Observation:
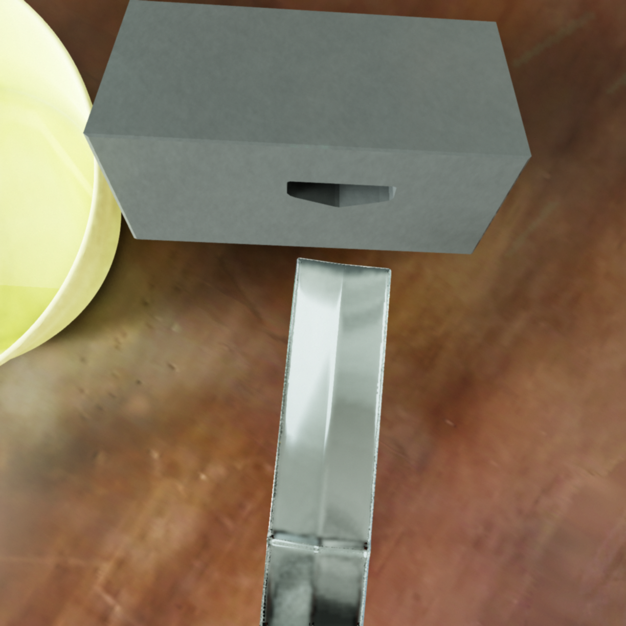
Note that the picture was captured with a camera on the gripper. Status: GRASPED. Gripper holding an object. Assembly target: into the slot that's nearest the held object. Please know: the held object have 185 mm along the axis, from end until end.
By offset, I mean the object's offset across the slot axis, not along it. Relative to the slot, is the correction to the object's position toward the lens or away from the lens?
Toward the lens
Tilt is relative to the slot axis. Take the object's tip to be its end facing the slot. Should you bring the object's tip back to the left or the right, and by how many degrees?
The left, 4°
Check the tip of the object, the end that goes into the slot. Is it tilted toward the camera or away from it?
Away from it
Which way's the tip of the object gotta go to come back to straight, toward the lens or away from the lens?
Toward
